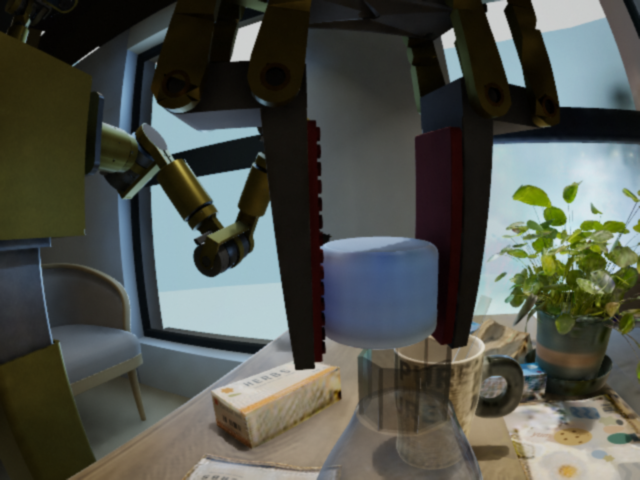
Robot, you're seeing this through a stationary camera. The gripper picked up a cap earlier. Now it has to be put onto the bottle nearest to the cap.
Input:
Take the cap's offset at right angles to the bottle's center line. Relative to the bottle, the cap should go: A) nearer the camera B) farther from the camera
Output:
A

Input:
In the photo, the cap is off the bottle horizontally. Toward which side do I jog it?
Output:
The right side

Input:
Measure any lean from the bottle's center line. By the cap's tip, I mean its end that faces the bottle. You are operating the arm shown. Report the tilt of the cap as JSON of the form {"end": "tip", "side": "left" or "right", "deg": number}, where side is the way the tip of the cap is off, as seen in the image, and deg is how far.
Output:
{"end": "tip", "side": "left", "deg": 2}

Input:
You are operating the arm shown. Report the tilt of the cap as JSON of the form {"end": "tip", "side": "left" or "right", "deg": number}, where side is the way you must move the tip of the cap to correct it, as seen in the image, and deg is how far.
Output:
{"end": "tip", "side": "right", "deg": 2}

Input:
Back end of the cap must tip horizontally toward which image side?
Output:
Left

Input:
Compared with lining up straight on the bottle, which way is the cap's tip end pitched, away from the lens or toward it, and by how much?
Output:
Away from the lens, 5°
